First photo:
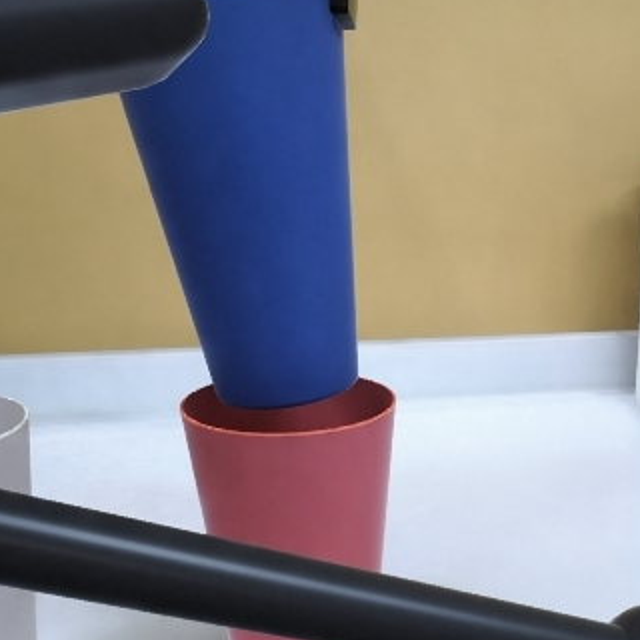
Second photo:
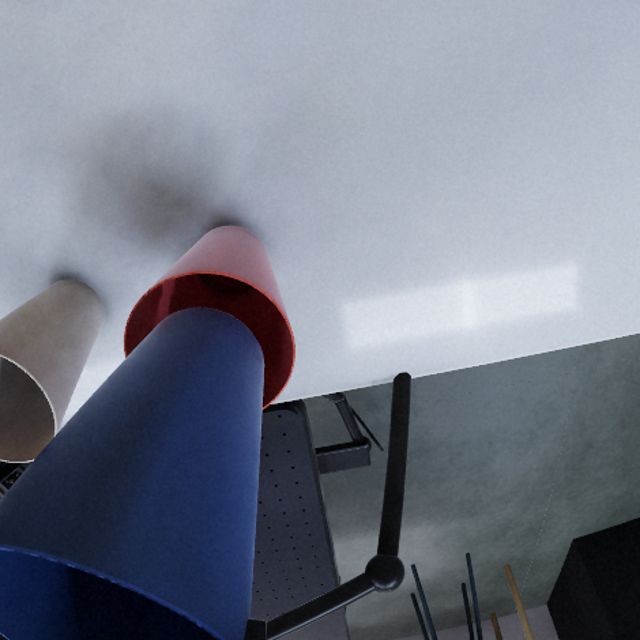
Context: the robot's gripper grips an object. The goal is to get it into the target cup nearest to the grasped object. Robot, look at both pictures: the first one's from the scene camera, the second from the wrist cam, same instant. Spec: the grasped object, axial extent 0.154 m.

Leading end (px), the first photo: x=289, y=387
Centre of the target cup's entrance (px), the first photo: x=290, y=401
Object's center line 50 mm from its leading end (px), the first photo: x=268, y=272
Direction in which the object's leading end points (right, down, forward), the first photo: [0.08, 0.92, 0.39]
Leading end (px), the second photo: x=206, y=358
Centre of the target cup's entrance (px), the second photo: x=208, y=353
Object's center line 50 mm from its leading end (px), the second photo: x=180, y=419
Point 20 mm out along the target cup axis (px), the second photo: x=203, y=373
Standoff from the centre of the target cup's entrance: 5.8 mm
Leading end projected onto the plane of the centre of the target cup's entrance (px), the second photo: x=207, y=352
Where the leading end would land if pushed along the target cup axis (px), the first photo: x=290, y=400
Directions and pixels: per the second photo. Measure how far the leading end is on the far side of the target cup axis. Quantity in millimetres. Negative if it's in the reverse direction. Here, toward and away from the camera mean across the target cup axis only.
-0.4
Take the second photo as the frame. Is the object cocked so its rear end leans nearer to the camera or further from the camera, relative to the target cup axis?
Further
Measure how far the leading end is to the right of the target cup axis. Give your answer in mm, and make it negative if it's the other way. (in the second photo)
-0.2
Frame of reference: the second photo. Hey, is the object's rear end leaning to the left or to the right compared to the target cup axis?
Left
